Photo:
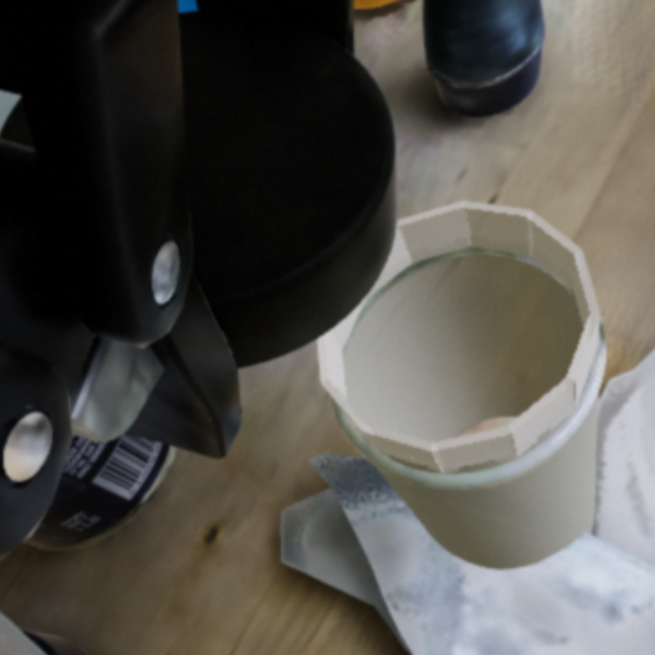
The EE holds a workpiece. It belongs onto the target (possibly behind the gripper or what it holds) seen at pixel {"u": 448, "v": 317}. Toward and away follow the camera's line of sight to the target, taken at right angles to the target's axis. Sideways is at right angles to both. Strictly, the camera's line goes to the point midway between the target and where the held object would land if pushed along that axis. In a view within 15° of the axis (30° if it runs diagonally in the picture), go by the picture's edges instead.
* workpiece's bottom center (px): (221, 219)
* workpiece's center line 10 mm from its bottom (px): (200, 161)
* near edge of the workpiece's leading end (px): (282, 360)
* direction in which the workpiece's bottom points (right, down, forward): [0.02, 0.35, 0.94]
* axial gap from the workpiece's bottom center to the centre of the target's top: 20.6 mm
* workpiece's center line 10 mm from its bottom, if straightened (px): (181, 164)
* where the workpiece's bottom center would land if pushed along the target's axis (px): (281, 303)
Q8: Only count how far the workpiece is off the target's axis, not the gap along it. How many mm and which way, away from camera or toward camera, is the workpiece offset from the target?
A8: 19.1 mm away from the camera.
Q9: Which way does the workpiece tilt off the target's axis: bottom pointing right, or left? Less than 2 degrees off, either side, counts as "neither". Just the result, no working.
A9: left
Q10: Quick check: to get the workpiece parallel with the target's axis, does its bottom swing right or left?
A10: right
